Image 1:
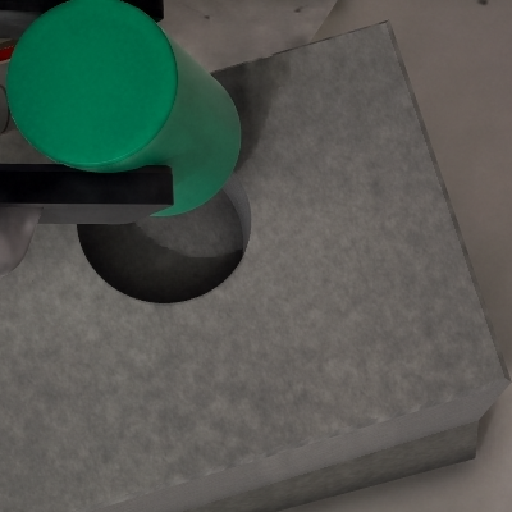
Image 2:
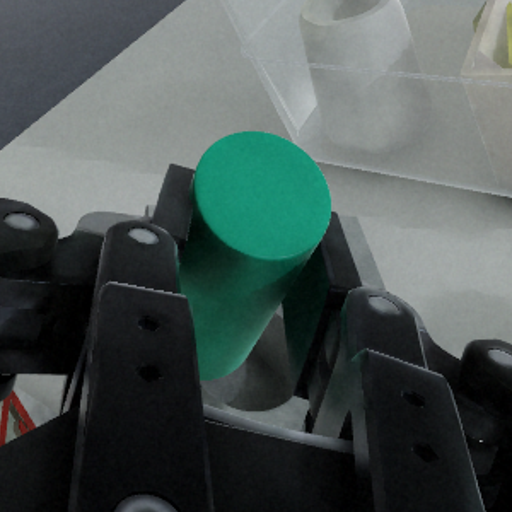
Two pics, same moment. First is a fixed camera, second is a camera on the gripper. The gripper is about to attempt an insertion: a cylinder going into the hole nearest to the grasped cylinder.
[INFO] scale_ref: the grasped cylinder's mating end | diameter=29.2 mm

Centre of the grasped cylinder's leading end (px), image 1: [163, 138]
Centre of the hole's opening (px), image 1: [164, 219]
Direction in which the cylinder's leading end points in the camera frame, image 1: [0.20, 0.11, 0.97]
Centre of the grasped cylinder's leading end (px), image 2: [201, 320]
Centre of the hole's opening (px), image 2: [246, 351]
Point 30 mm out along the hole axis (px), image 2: [273, 269]
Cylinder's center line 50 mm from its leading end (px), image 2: [251, 220]
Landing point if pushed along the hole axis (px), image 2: [196, 339]
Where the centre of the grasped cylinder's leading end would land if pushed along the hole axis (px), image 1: [160, 148]
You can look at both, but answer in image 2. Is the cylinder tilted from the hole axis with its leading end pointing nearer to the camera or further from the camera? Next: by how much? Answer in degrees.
Further, 15°
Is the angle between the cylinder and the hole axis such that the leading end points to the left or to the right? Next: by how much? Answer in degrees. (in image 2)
Left, 6°
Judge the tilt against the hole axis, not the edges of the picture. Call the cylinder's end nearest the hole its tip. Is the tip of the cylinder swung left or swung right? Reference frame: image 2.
It's swung left.
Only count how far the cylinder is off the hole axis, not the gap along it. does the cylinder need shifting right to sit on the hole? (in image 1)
yes
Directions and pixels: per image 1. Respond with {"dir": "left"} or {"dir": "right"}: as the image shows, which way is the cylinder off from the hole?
{"dir": "left"}
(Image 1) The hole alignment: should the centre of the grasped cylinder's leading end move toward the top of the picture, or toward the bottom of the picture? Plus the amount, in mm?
Down, 13.3 mm
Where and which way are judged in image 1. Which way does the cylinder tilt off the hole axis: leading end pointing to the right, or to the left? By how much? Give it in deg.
Right, 16°
